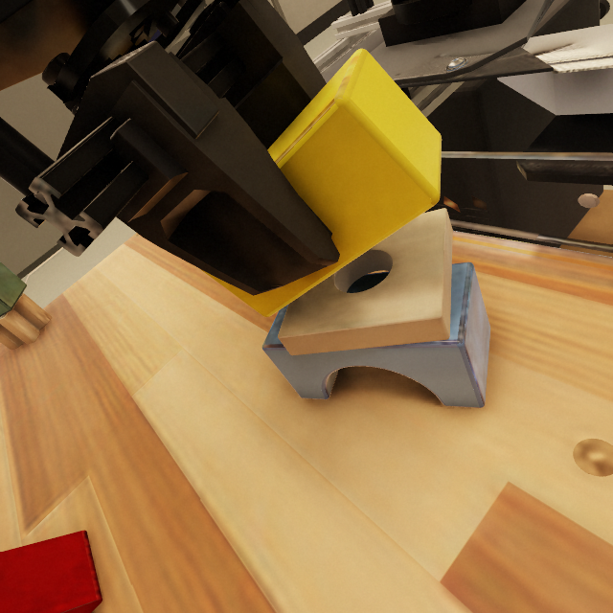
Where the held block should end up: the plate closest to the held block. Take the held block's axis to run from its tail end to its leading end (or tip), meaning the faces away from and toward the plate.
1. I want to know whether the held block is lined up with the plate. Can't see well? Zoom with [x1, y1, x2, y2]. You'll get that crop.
[170, 100, 530, 460]
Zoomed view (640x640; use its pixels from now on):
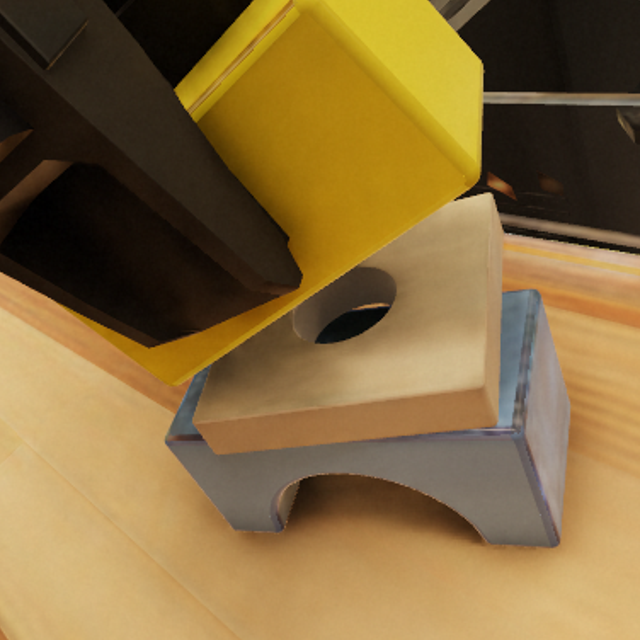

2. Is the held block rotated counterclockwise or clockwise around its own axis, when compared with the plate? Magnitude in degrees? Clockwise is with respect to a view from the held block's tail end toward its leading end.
counterclockwise, 1°

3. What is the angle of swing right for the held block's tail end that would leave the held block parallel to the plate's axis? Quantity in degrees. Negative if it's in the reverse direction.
21

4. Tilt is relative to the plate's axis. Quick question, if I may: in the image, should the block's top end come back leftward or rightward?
It should come back 21° rightward.

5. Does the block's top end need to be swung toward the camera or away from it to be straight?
The top end needs to be swung toward the camera.

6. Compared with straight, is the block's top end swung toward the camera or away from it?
The top end is swung away from the camera.

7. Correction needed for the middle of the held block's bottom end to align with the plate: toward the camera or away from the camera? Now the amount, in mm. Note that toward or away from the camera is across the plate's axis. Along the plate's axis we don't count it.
away, 0.8 mm
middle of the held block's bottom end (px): (316, 245)
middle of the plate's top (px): (344, 303)
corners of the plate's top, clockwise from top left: (249, 249), (493, 189), (487, 384), (187, 424)
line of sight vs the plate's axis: 54°
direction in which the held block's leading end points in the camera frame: [0.74, 0.57, 0.37]
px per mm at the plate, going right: 6.3
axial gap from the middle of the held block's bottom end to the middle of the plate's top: 12.5 mm
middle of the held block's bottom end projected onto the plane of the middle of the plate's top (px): (345, 306)
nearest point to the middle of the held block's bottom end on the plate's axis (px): (315, 242)
